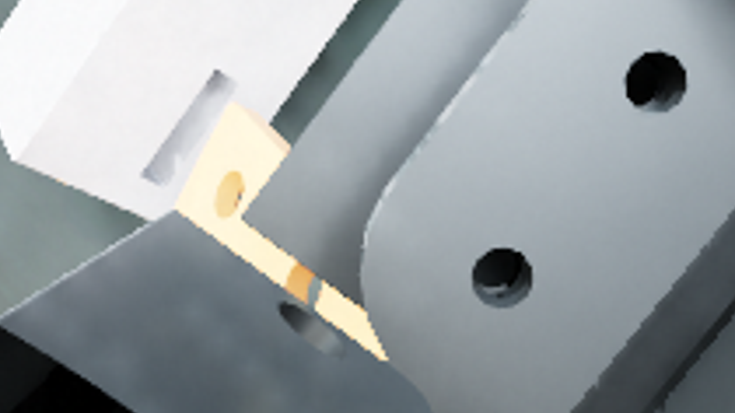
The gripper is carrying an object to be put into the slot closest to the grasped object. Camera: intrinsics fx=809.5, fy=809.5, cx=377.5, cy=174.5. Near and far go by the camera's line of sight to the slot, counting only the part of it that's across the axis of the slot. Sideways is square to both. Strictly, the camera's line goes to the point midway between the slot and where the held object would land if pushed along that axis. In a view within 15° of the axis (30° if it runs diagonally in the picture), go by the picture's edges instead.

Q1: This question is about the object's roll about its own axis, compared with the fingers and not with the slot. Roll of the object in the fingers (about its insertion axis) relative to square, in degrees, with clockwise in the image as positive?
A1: -9°
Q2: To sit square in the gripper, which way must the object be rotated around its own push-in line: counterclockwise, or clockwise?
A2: It must be rotated clockwise, by 9 degrees.
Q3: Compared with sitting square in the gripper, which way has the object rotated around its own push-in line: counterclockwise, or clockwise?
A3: It has rotated counterclockwise, by 9 degrees.
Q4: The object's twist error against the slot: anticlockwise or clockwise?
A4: The twist error is anticlockwise.
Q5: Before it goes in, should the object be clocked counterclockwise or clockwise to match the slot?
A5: clockwise
